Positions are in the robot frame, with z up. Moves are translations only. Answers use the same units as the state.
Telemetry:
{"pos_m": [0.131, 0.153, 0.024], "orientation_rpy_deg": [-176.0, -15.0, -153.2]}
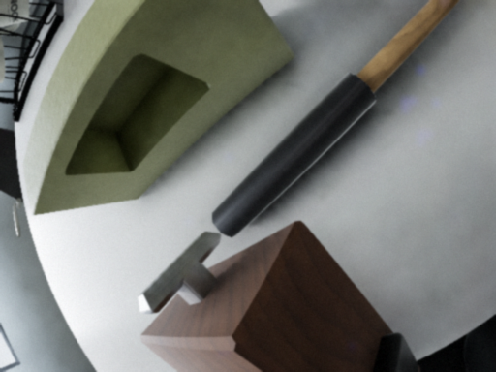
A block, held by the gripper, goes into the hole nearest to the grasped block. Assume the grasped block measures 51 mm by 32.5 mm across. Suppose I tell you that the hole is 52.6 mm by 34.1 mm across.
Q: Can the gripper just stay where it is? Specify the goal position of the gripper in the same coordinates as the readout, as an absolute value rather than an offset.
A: [0.131, 0.153, 0.024]
